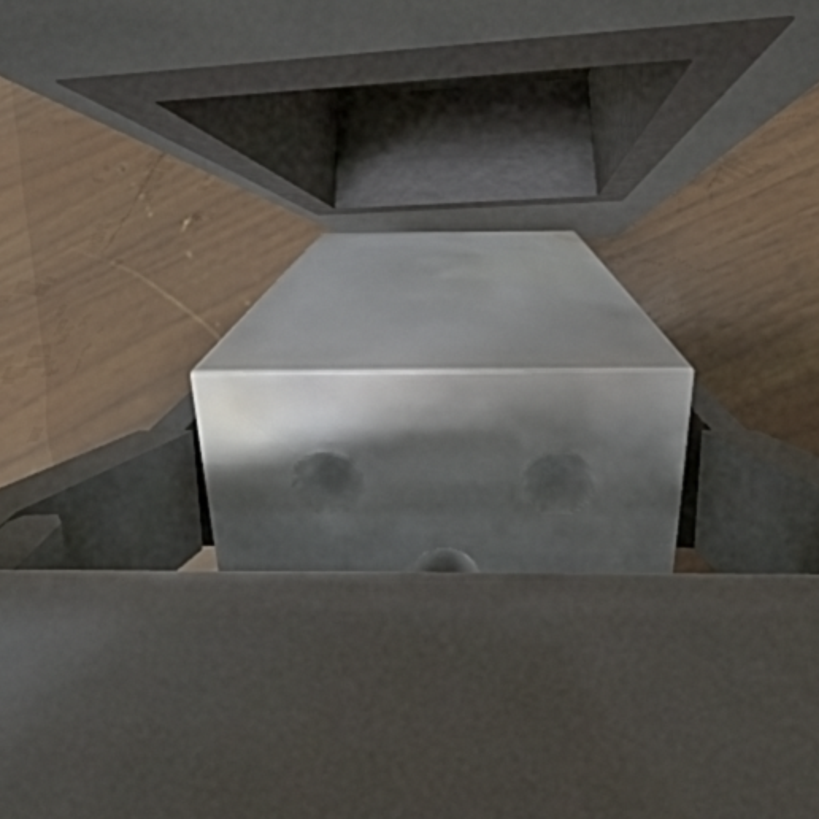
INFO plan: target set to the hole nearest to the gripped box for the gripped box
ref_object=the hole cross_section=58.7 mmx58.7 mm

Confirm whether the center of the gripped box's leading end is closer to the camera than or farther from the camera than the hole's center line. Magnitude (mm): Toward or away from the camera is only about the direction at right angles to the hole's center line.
0 mm
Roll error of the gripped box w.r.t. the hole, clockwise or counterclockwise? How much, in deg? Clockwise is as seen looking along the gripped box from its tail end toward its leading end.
clockwise, 6 degrees
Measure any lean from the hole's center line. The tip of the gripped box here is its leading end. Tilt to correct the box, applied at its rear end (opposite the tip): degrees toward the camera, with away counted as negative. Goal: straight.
25°
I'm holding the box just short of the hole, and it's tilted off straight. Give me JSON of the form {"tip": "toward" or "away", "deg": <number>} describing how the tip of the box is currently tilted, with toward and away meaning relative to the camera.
{"tip": "toward", "deg": 25}
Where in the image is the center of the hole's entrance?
(443, 163)
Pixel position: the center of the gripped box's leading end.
(445, 277)
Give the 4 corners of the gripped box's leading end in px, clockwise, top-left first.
(321, 232), (575, 230), (697, 369), (187, 371)
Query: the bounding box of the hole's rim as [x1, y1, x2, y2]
[152, 58, 694, 208]
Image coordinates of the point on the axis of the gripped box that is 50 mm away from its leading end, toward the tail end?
(449, 541)
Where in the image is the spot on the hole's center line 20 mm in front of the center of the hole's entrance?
(446, 286)
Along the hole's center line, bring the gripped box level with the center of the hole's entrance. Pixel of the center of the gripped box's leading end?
(443, 163)
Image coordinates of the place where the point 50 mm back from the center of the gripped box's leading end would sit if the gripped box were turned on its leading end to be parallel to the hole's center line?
(452, 653)
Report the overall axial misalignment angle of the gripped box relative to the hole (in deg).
25 degrees
